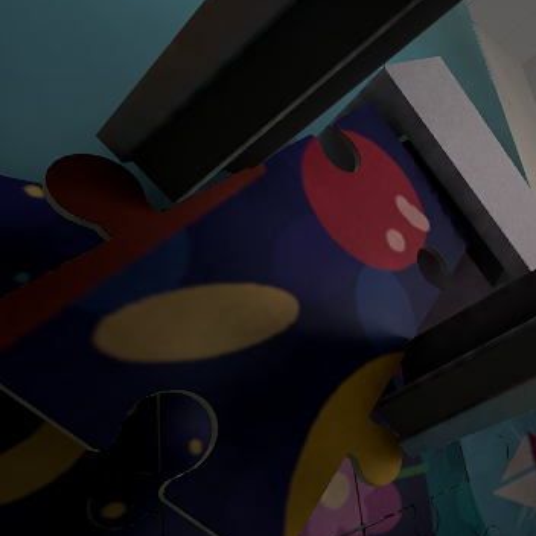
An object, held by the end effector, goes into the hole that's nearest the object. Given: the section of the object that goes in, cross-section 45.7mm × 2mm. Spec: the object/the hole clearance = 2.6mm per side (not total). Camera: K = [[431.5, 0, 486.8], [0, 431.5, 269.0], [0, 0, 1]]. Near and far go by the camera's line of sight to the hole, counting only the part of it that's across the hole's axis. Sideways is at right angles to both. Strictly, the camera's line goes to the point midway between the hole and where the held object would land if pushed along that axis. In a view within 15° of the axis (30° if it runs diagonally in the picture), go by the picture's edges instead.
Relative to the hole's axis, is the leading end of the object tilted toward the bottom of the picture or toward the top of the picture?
Up

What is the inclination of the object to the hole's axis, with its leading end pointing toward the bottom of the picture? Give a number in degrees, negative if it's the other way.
-5.6

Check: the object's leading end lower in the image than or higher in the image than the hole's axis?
Higher

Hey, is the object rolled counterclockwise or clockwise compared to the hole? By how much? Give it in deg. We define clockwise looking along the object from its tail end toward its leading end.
4.3 degrees clockwise

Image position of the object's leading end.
[422, 176]

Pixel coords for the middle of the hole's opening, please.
[451, 215]

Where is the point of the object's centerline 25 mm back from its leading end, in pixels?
[381, 218]

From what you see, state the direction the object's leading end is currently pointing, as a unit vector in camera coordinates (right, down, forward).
[0.27, -0.56, 0.78]

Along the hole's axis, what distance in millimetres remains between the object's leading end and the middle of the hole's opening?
2.3 mm

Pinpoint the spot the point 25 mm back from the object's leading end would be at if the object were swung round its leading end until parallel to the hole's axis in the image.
[375, 209]

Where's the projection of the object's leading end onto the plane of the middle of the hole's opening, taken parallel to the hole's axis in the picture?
[426, 174]

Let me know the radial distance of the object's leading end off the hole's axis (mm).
13.7
